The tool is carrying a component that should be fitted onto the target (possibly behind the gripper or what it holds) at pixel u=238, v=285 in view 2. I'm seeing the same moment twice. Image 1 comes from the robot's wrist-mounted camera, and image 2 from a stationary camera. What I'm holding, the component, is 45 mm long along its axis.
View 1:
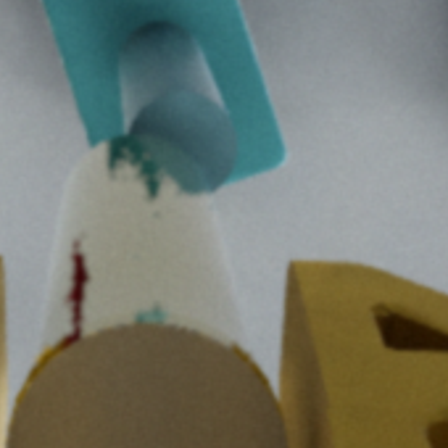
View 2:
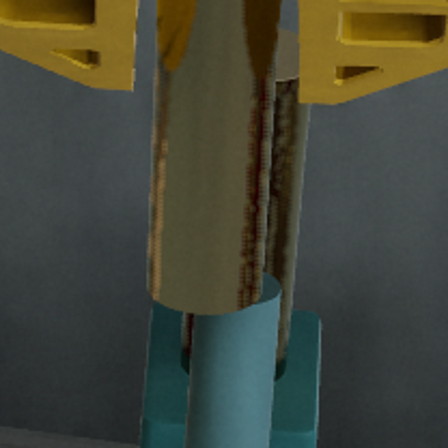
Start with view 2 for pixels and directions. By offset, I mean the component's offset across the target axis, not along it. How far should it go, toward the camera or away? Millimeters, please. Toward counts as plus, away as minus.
-4.8 mm
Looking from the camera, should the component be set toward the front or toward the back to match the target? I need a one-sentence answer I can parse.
It should be set toward the back.
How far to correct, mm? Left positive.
-3.7 mm
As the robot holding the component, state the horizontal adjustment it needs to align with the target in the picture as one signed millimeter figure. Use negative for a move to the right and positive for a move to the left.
-3.7 mm
